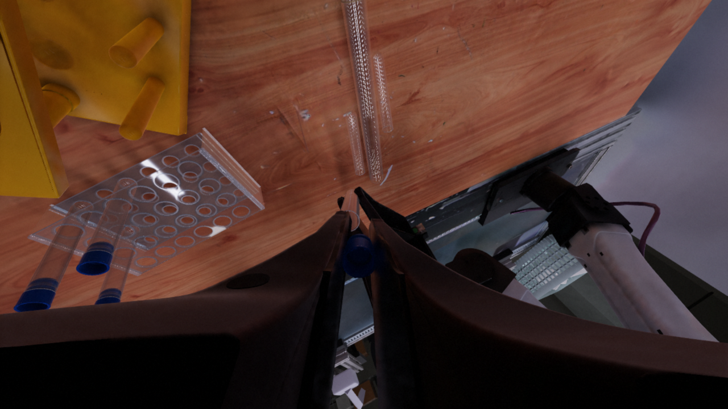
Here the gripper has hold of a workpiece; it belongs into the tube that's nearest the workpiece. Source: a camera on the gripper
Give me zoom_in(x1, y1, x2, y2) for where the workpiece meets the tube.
zoom_in(300, 180, 400, 280)
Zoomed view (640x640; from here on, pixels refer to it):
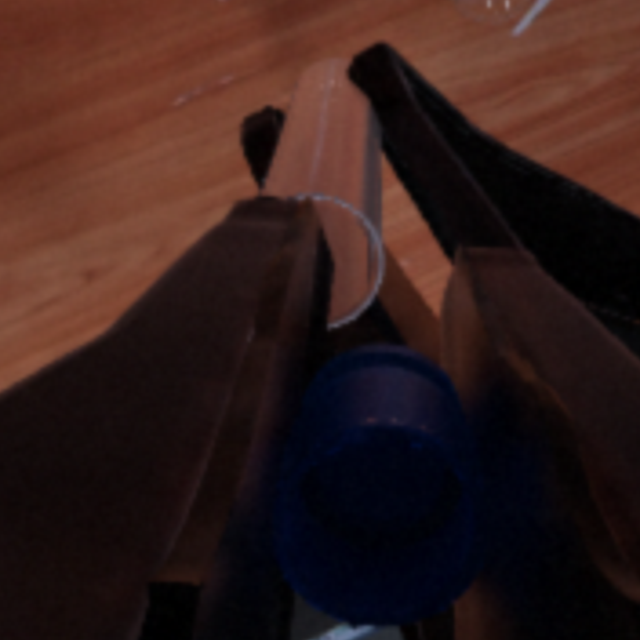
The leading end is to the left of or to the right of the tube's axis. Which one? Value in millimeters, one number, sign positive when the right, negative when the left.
6.1
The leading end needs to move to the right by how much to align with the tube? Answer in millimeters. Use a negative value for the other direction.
-6.1
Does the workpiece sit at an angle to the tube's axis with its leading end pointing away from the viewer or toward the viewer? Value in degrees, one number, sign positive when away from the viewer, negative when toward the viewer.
-1
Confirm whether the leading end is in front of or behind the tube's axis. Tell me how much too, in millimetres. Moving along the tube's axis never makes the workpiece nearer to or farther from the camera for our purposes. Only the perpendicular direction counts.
Behind, 2.2 mm
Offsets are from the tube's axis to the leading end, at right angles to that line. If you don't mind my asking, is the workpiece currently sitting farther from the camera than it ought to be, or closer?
farther
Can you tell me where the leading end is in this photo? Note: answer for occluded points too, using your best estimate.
(381, 411)
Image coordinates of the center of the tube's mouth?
(311, 263)
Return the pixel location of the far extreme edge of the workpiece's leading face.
(375, 484)
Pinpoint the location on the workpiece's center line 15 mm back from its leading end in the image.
(381, 514)
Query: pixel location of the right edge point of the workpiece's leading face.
(461, 416)
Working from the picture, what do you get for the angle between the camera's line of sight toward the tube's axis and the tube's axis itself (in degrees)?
17 degrees
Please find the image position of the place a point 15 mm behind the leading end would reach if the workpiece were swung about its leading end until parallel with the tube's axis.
(381, 511)
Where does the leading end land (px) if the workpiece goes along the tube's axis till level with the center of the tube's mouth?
(381, 293)
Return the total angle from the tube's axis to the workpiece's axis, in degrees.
1 degree
